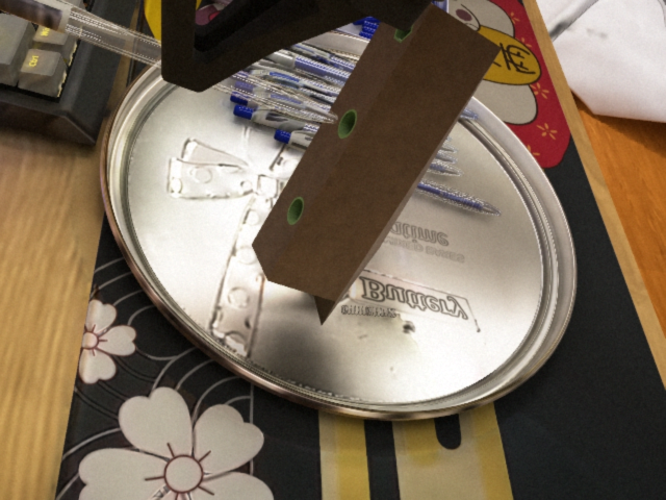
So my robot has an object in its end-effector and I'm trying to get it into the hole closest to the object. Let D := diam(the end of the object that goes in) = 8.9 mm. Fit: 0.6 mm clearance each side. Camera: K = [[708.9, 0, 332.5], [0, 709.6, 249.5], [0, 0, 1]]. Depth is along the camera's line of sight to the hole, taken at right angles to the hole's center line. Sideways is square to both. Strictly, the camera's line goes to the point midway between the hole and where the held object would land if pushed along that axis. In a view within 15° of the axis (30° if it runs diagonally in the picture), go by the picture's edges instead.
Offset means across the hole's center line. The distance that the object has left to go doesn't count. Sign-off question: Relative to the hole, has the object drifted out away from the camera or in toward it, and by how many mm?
In toward the camera, 2.4 mm
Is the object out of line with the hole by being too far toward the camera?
Yes
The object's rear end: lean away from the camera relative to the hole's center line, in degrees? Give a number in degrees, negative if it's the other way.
1
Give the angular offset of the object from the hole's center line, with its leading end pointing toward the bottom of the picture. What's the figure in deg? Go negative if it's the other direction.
-4
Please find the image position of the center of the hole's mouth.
(347, 123)
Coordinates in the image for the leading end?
(335, 119)
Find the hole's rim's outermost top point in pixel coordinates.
(352, 111)
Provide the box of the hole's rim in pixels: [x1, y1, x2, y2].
[339, 111, 355, 136]
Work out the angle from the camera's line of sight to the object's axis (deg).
62°
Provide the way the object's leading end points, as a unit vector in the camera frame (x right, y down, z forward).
[0.83, 0.21, 0.51]
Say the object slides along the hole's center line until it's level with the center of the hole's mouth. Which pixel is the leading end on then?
(349, 126)
